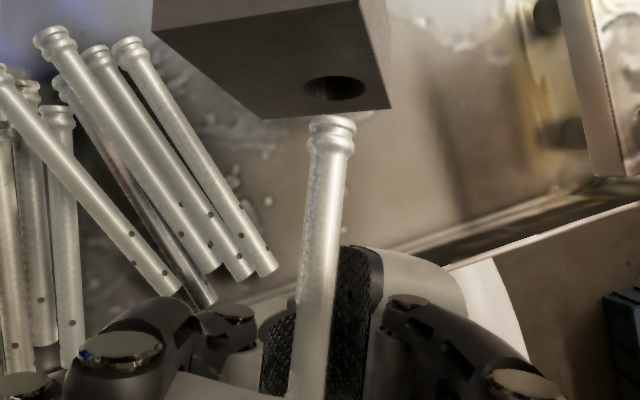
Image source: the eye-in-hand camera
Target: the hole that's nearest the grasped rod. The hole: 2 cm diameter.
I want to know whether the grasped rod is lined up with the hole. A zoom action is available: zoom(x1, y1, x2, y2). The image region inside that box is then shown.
zoom(200, 30, 450, 280)
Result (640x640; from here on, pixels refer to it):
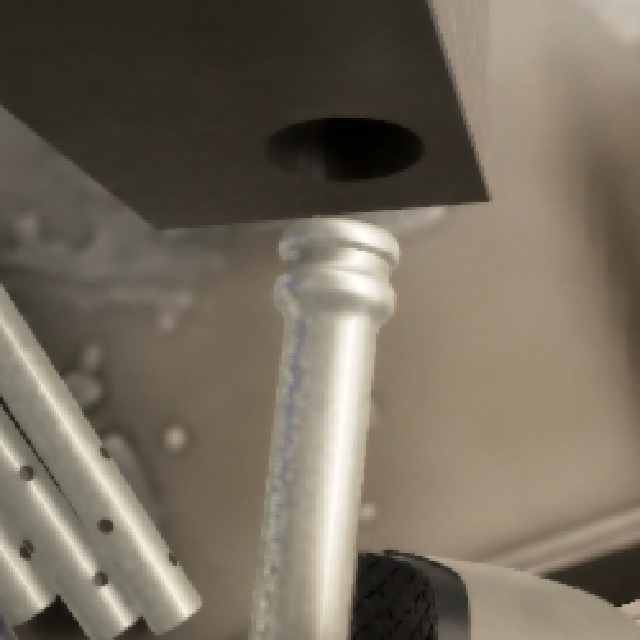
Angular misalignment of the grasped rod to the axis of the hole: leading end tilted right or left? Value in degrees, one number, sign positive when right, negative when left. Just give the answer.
6
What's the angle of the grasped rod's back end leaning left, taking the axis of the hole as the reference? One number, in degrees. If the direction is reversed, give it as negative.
6
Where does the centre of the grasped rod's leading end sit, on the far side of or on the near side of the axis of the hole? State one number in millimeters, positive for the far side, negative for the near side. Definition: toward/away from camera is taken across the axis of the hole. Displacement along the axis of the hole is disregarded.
-0.6
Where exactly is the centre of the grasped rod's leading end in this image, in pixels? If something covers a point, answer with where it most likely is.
(340, 237)
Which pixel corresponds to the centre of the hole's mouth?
(344, 151)
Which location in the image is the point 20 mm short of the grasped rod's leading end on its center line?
(323, 396)
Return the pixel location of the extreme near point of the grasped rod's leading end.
(340, 216)
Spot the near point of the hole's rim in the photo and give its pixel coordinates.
(344, 116)
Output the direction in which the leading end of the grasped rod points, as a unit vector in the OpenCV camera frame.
[0.11, -0.98, 0.15]
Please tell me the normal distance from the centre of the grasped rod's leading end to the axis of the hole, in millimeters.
0.7
